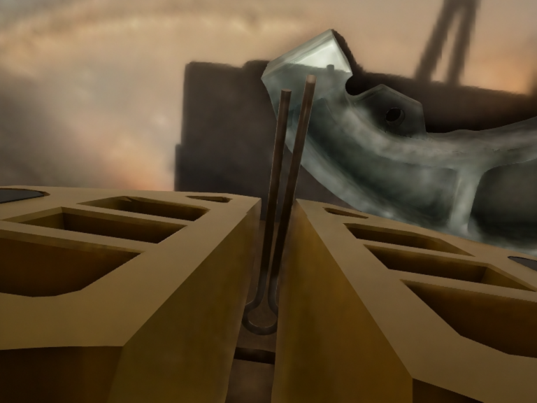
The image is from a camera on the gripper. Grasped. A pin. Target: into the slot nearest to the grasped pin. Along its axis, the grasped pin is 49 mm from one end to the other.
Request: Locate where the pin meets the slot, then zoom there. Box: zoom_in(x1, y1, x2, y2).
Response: zoom_in(170, 193, 380, 403)
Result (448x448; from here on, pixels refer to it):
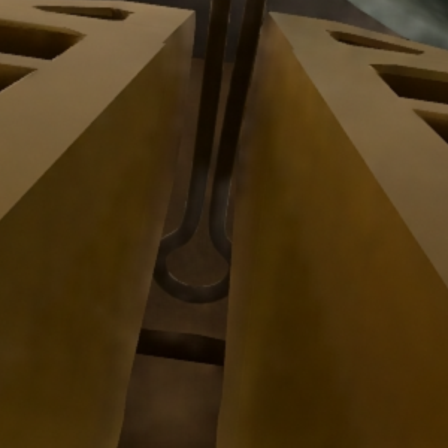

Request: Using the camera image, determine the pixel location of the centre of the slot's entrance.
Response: (181, 346)

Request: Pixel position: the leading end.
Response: (191, 301)

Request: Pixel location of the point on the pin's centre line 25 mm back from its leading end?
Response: (228, 58)

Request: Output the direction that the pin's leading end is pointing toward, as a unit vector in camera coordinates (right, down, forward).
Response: [-0.12, 0.87, 0.47]

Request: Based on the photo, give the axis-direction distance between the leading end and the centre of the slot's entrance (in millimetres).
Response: 2.6 mm

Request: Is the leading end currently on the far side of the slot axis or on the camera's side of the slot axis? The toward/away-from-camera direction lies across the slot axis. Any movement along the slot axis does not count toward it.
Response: far side

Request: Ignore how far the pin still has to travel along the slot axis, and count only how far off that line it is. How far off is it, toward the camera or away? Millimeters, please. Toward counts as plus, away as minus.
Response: -2.8 mm

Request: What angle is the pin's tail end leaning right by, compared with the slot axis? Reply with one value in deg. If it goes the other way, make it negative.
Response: 1

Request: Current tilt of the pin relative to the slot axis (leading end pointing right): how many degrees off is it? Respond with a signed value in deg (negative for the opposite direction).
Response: -1

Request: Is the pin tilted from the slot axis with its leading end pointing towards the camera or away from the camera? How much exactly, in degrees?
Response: 0°

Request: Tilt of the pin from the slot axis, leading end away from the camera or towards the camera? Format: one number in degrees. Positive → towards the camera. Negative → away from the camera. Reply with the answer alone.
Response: 0

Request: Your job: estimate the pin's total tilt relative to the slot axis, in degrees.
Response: 1°
